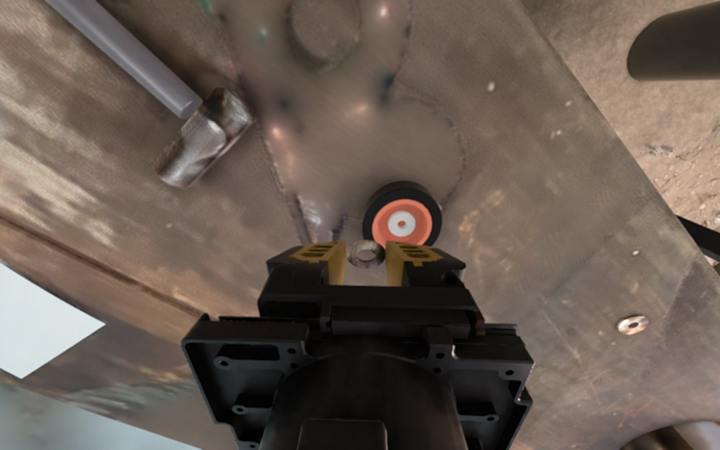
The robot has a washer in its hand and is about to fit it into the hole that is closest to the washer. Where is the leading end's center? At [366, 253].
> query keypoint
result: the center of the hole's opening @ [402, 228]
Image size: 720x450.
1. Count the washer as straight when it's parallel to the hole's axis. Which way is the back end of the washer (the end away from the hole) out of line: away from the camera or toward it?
Away from the camera
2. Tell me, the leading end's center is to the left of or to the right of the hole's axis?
Left
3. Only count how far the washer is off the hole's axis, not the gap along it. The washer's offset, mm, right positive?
-28.9 mm
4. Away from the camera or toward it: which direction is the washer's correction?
Away from the camera.
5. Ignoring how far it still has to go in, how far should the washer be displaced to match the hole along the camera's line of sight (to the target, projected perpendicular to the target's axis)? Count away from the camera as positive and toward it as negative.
+12.5 mm
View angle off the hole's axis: 30 deg
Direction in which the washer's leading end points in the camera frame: [0.03, -0.65, 0.76]
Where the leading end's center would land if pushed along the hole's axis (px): [366, 219]
